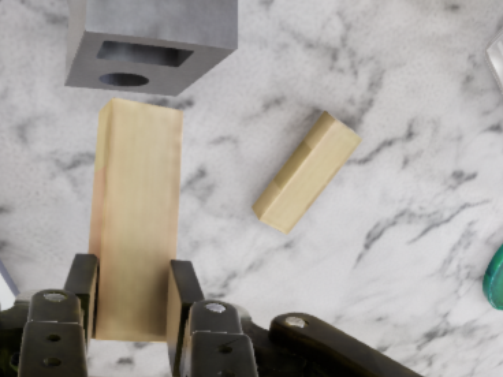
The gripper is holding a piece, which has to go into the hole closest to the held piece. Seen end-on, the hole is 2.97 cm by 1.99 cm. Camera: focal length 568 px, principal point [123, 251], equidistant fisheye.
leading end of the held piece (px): [140, 110]
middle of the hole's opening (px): [143, 54]
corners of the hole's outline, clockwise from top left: [104, 40], [195, 51], [178, 67], [95, 58]
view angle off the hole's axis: 72°
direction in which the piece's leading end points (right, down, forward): [0.07, -0.99, 0.10]
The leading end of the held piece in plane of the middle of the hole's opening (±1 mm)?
no
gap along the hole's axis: 19.6 mm
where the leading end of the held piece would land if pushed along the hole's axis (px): [143, 53]
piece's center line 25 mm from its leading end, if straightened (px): [137, 185]
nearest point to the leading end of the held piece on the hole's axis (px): [141, 110]
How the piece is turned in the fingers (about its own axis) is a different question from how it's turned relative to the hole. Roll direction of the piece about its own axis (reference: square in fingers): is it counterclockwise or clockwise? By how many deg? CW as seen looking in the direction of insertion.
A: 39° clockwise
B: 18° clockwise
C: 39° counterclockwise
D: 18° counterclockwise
B
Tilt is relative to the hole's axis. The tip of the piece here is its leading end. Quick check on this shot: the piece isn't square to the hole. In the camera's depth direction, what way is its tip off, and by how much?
Away from the camera, 7°
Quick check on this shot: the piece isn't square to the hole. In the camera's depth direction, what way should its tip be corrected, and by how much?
Toward the camera, 7°
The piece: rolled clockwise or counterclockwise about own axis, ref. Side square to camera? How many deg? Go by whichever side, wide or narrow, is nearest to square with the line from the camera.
clockwise, 20°
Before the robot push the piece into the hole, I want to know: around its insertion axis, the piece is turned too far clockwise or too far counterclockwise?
Too far clockwise
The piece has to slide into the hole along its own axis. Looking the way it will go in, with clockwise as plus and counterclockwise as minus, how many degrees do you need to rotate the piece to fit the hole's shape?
-8°
